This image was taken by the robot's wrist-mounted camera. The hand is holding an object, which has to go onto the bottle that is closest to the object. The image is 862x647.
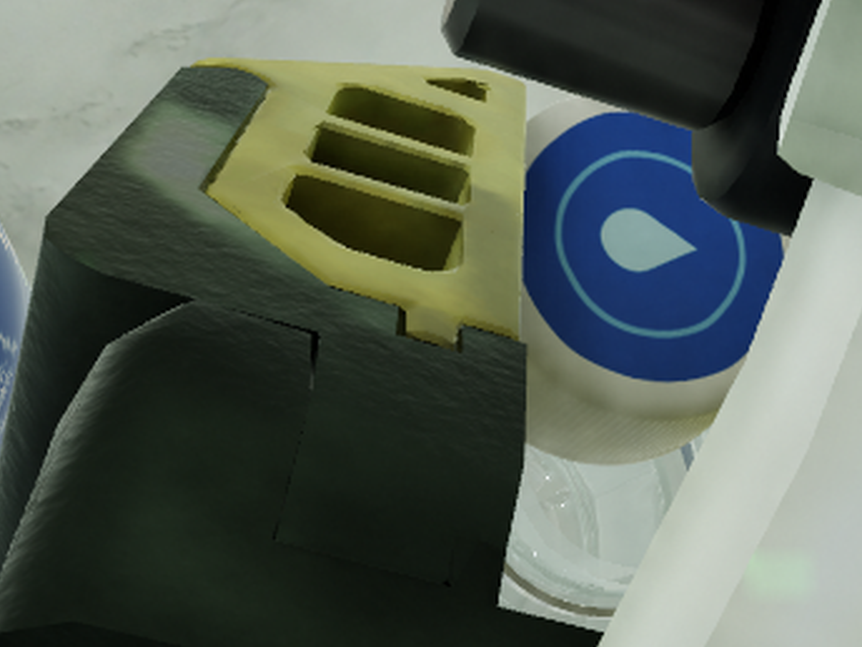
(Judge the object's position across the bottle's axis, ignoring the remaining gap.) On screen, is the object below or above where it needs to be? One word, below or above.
above
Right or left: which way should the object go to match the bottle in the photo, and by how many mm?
Right, 5.5 mm
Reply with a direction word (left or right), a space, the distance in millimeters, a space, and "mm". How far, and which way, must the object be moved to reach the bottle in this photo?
right 5.5 mm
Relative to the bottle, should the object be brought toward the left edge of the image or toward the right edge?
It should be brought toward the right edge.
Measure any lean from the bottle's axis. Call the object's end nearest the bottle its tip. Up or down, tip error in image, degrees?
Down 7°
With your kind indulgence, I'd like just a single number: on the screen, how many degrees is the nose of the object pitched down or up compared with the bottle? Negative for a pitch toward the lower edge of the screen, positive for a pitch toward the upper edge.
-7°
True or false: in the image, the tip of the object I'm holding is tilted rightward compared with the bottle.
False
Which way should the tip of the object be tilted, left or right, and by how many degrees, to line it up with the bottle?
Right, 5 degrees
